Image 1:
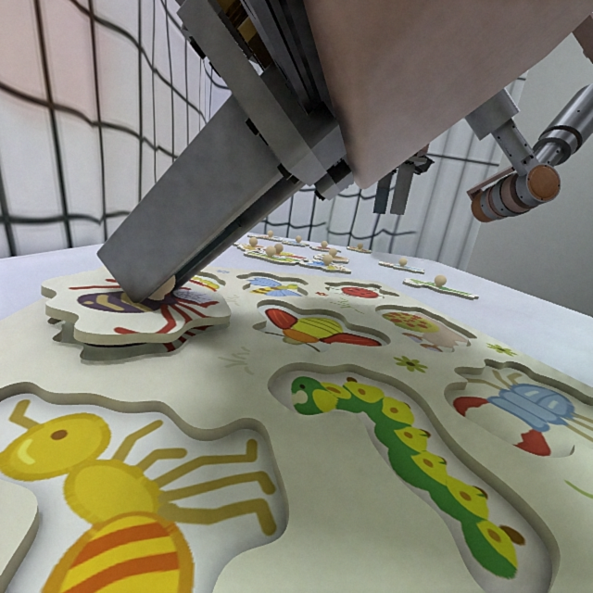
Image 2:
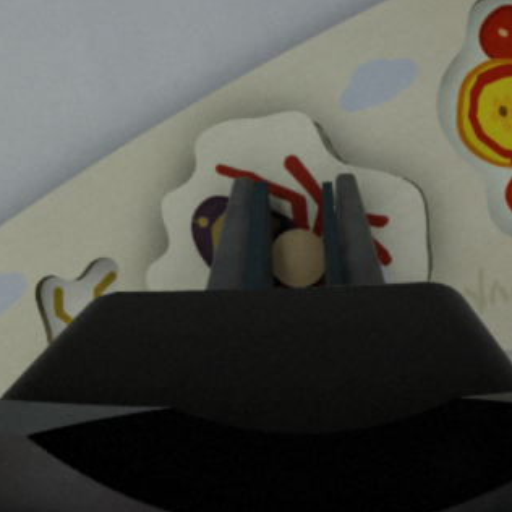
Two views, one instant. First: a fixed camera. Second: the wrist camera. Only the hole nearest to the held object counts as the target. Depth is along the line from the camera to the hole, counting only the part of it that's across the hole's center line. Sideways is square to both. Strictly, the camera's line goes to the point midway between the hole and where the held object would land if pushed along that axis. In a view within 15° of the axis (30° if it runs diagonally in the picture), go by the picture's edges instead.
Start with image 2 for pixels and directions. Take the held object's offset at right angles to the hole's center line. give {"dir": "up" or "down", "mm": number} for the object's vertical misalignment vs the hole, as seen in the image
{"dir": "down", "mm": 1.9}
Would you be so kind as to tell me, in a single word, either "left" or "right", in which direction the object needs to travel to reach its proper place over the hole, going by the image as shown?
right
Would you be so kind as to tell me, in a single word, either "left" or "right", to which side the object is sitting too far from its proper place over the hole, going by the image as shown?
left
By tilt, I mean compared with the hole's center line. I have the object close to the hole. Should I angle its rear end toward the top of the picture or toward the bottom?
Top
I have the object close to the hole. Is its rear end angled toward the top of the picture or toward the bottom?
Bottom
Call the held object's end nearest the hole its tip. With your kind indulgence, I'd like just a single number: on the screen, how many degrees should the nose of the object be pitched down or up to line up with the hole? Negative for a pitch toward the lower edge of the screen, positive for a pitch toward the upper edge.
-8°
